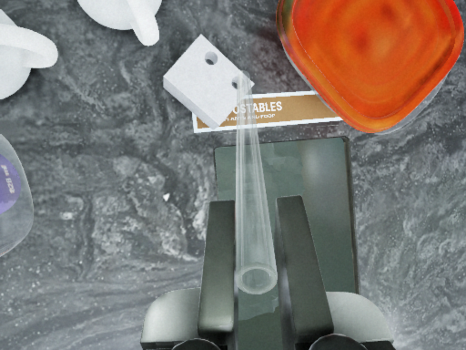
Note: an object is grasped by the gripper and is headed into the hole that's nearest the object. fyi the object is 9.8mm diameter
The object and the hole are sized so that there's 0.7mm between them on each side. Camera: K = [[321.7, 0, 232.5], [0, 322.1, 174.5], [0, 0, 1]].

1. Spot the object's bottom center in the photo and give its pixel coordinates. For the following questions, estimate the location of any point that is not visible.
x=243, y=76

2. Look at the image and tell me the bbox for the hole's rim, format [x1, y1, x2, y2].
[231, 76, 244, 89]

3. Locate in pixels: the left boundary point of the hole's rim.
x=231, y=82

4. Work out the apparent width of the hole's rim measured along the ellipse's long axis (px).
13

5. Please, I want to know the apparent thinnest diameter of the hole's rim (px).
13

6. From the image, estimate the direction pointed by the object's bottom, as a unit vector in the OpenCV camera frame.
[0.01, -0.49, 0.87]

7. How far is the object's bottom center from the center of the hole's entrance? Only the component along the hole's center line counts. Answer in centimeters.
Hard to tell at this size: roughly 0.40 to 3.30 cm. A closer look would help.

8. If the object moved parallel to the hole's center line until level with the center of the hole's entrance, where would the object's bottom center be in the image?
x=237, y=83

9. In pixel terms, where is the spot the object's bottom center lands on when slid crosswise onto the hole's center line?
x=243, y=76

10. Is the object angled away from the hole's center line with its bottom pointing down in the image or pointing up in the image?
up

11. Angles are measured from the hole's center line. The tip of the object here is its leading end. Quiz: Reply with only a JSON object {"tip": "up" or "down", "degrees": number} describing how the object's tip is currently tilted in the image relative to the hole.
{"tip": "up", "degrees": 27.7}

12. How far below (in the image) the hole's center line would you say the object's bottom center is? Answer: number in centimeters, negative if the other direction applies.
0.02

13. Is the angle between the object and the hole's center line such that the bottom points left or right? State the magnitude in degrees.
11.7 degrees right

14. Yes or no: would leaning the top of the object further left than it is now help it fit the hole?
no
